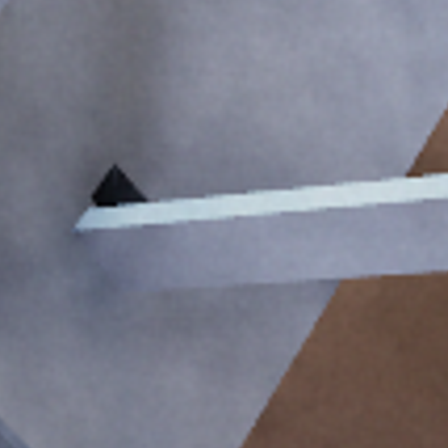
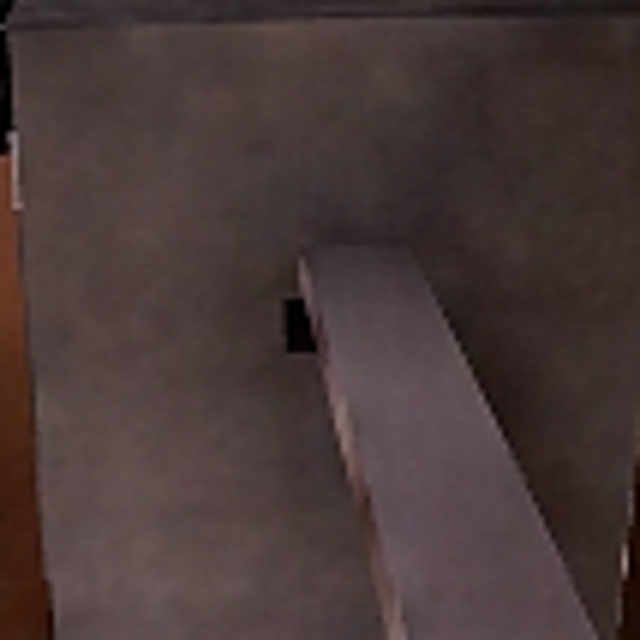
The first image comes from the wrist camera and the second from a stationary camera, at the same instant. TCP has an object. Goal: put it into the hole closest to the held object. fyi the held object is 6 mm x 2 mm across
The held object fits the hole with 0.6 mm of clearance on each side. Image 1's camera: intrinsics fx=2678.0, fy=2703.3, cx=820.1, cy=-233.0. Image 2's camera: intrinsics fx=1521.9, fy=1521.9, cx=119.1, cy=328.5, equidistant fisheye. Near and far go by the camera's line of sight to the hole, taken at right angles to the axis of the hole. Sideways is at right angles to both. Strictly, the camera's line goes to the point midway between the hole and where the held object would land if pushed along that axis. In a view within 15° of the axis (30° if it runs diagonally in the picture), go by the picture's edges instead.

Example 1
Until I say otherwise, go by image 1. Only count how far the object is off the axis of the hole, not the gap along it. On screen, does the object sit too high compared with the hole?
No
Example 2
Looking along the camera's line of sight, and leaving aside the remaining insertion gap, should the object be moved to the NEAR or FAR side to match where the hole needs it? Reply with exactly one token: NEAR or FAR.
FAR
